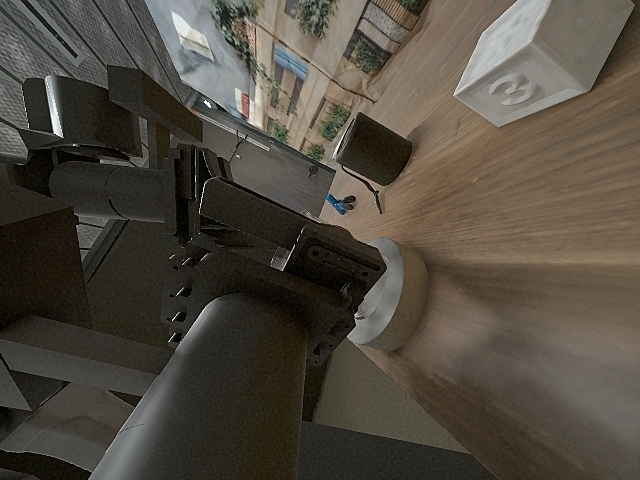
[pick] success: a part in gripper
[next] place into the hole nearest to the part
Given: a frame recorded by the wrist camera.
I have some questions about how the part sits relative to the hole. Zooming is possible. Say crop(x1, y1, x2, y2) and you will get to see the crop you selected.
crop(300, 230, 480, 410)
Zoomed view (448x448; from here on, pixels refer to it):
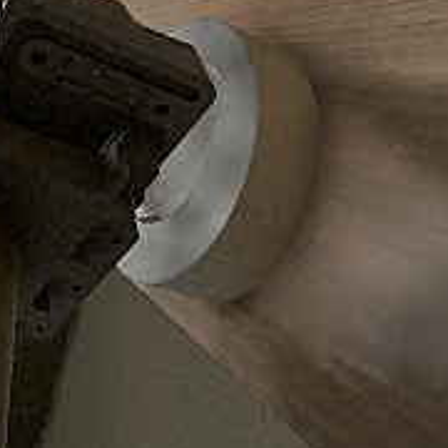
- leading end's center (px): [174, 140]
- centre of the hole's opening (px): [161, 138]
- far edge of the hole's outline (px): [128, 125]
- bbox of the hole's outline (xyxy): [120, 62, 214, 223]
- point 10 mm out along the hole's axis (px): [142, 131]
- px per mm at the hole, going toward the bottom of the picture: 2.2
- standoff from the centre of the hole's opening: 7.4 mm
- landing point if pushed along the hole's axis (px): [189, 145]
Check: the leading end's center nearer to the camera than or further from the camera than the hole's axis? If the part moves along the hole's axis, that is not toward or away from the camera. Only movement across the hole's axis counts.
nearer
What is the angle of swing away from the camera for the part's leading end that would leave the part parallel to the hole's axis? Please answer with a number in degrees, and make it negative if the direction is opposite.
10
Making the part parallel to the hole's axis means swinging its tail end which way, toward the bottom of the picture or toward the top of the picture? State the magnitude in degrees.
8° down
